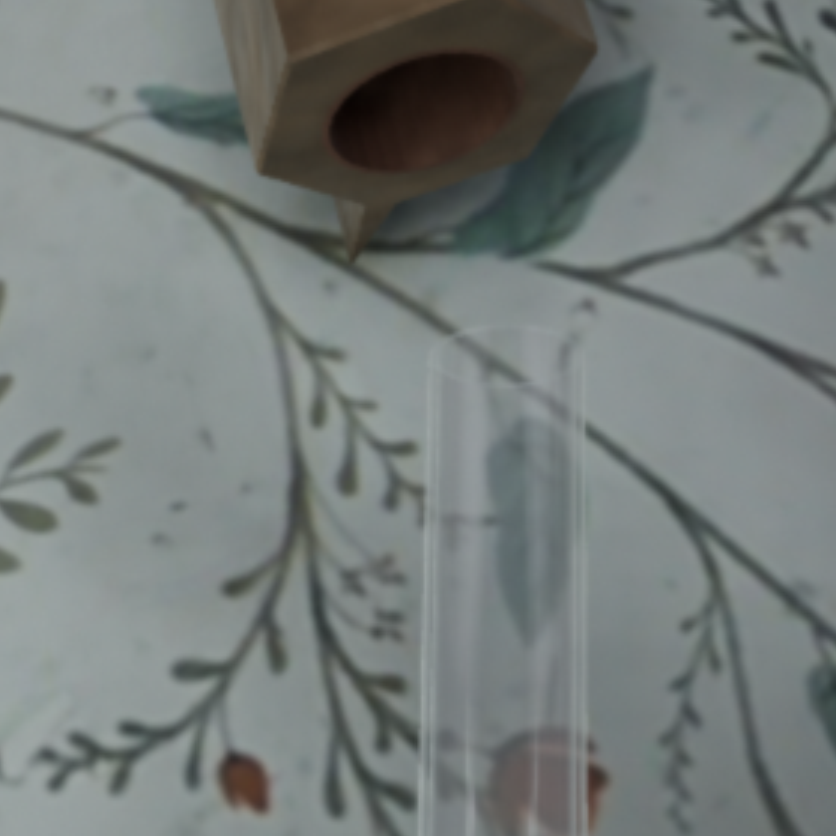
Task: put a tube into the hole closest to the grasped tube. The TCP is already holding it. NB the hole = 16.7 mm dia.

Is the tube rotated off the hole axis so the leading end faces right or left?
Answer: right
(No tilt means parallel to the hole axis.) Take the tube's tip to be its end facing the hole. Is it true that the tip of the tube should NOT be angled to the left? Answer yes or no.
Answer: no
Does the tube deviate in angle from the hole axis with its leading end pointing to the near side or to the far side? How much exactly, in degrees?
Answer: far side, 6°
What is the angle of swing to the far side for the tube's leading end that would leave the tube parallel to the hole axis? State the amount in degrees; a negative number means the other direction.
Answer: -6
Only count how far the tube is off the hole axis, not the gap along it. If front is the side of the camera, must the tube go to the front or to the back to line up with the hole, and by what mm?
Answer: To the front, 3 mm.
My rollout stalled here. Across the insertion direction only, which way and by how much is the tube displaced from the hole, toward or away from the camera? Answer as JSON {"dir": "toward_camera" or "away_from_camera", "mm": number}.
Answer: {"dir": "away_from_camera", "mm": 3}
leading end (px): [506, 357]
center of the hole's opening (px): [423, 115]
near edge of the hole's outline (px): [407, 60]
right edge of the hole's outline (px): [517, 85]
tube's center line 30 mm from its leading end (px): [503, 706]
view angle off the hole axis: 60°
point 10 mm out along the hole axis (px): [452, 220]
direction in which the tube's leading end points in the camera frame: [0.02, -0.97, 0.22]
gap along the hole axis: 22 mm
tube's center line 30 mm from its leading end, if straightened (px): [600, 697]
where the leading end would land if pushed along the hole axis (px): [443, 130]
